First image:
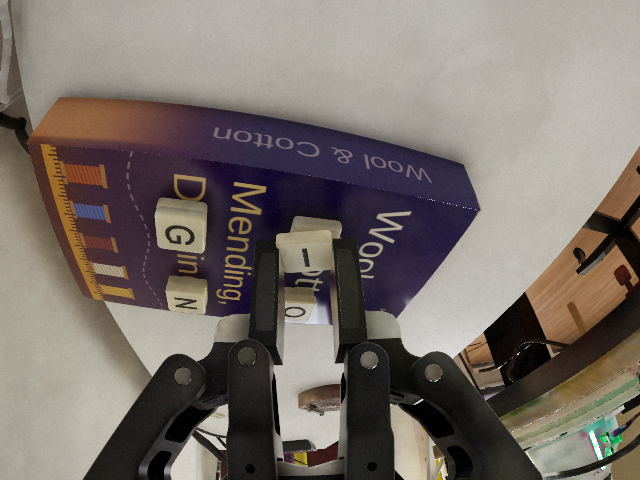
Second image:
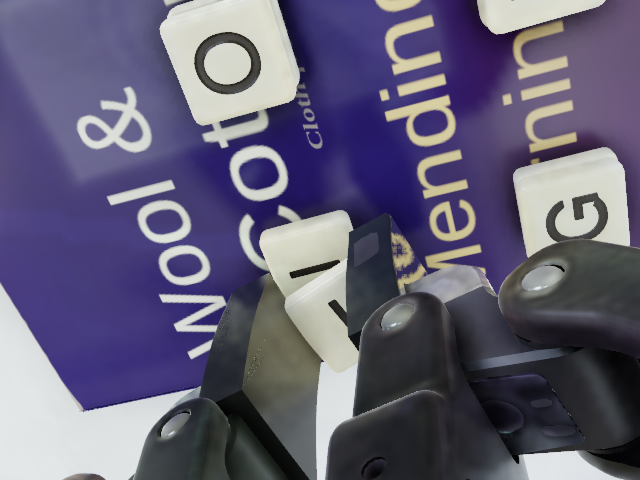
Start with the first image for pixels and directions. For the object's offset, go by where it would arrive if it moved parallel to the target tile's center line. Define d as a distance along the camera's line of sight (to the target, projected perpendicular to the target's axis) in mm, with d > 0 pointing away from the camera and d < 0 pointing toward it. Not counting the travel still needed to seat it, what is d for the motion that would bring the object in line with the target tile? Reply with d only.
7.3
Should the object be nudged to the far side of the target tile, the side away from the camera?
Yes
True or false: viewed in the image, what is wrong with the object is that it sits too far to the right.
False
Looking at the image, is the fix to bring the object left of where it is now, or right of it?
The fix is to bring it right.
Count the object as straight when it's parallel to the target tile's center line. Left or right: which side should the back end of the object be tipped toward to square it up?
Right
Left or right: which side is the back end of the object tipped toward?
Left
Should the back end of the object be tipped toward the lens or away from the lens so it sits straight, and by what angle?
Toward the lens, 4°
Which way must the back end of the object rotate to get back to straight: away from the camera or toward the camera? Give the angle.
Toward the camera, 4°
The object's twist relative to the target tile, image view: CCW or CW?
CCW
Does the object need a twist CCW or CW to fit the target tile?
It needs a 19° twist CW.
